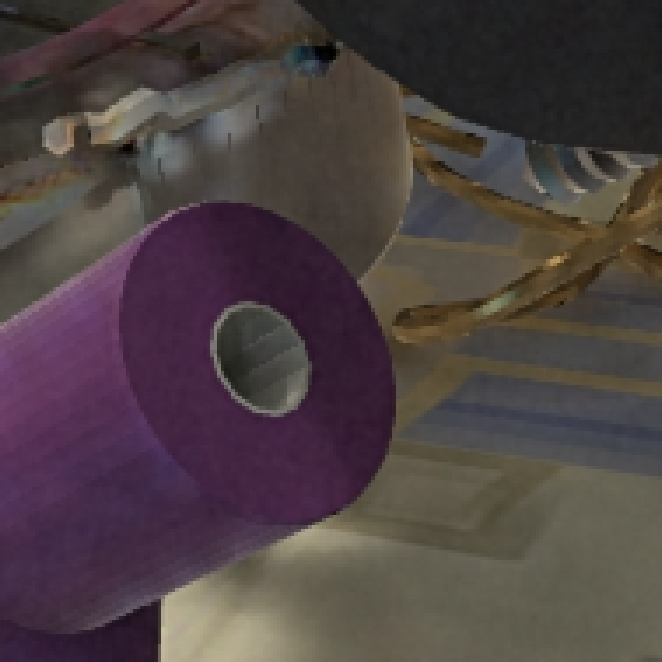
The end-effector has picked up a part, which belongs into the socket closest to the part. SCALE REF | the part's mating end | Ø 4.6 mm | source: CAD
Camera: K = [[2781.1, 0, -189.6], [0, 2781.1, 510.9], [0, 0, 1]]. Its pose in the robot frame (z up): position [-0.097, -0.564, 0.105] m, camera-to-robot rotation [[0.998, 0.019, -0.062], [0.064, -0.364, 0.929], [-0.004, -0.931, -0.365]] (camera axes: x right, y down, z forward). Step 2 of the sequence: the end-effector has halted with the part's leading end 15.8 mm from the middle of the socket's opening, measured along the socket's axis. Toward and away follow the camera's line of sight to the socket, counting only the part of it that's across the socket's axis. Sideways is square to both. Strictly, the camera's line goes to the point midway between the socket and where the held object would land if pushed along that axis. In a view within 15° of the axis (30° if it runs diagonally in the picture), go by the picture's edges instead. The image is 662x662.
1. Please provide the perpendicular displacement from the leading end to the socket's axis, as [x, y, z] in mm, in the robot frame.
[-4.6, -5.7, -2.4]
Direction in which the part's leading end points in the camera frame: [-0.62, 0.31, 0.72]
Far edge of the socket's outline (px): [296, 338]
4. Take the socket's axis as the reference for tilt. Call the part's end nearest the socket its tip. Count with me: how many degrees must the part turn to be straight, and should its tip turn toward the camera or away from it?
11 degrees, away from the camera.
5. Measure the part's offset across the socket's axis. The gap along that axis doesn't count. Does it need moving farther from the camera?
No.
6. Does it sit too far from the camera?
Yes.
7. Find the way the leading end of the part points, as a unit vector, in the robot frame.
[-0.66, 0.52, -0.55]
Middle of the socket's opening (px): [261, 358]
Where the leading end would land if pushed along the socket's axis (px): [335, 289]
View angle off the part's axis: 60 degrees
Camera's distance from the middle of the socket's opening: 15.6 cm
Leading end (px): [523, 179]
